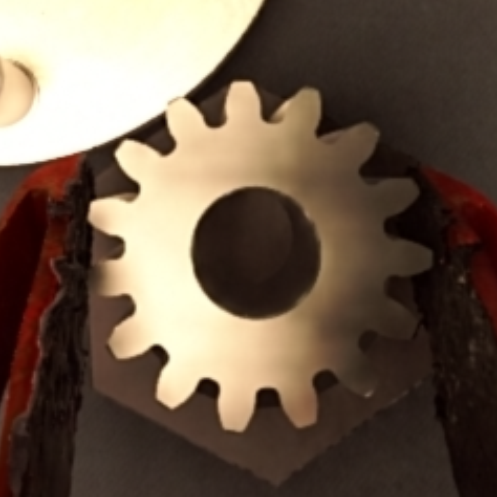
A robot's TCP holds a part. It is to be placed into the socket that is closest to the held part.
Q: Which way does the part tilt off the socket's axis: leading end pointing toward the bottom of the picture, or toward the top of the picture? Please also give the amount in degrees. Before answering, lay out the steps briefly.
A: Leading end at [243, 234]
20 mm back along its center line: [252, 248]
If it were straight, that would be at [251, 240]
The difference has a component of 7.4 px toward the bottom of the picture
At about 7.97 px/mm, that's 7.4 / 7.97 = 0.9 mm
Its back end leans asin(0.9 / 20) = 3° that way, so its leading end points toward the top of the picture
Final answer: 3 degrees up
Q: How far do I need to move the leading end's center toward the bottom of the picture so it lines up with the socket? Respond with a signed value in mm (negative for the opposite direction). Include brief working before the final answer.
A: Leading end at [243, 234], socket at [257, 273]
Gap along the axis ≈ 12.5 mm
Pushed straight in, it lands at [239, 232]
Its miss has a component of 40.9 px toward the top of the picture
Scale that way ≈ 5.94 px/mm
Offset = 40.9 / 5.94 = 6.9 mm
Final answer: +6.9
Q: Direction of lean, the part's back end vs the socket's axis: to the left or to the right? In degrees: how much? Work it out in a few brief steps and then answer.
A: Leading end at [243, 234]
20 mm back along its center line: [252, 248]
If it were straight, that would be at [251, 240]
The difference has a component of 0.3 px to the right
At about 7.84 px/mm, that's 0.3 / 7.84 = 0.0 mm
Its back end leans asin(0.0 / 20) = 0° that way
Final answer: 0 degrees
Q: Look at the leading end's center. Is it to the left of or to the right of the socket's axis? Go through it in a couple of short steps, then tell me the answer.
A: Leading end at [243, 234], socket at [257, 273]
Gap along the axis ≈ 12.5 mm
Pushed straight in, it lands at [239, 232]
Its miss has a component of 17.9 px to the left
Scale that way ≈ 5.83 px/mm
Offset = 17.9 / 5.83 = 3.1 mm
Final answer: Left
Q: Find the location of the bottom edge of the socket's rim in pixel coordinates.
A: [260, 410]
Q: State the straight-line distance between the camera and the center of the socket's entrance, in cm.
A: 12.7 cm
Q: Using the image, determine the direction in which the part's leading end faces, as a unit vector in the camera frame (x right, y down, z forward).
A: [0.04, 0.10, 0.99]
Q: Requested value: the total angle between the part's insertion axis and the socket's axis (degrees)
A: 3
